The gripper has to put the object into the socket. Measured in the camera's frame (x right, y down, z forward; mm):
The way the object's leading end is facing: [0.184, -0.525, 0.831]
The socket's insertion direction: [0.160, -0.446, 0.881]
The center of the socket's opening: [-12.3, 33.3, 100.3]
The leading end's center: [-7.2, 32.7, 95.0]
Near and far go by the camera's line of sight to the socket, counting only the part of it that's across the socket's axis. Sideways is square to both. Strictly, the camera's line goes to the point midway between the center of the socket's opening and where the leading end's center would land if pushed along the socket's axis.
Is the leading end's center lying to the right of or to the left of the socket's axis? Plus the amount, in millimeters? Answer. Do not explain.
Right, 4.7 mm
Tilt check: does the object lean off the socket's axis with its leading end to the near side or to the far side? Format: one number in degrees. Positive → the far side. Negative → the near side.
-5.6
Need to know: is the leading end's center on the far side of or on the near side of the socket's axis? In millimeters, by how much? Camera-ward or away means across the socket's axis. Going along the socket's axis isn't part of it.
Near side, 4.4 mm
